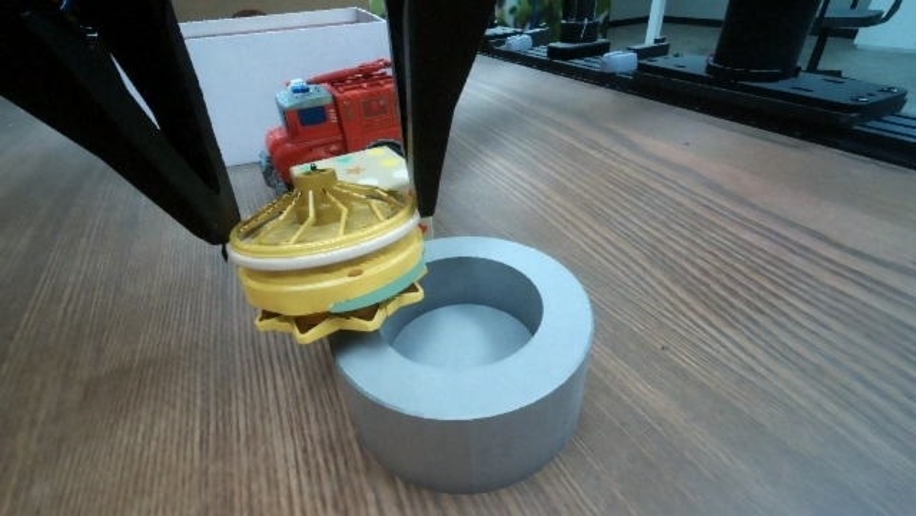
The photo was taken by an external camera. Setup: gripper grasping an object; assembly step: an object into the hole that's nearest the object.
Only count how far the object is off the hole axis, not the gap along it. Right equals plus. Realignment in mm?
33.3 mm
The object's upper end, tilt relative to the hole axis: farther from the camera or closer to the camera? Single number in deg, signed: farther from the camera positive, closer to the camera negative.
10.6
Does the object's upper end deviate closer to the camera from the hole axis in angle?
No
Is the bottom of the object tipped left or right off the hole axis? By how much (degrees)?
1.0° right
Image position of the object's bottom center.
[345, 293]
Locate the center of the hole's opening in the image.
[459, 303]
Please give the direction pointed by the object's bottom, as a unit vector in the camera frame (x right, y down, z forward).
[0.11, 0.90, 0.41]
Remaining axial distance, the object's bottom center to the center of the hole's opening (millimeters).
10.0 mm
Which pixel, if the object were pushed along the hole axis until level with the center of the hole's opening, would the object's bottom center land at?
[352, 318]
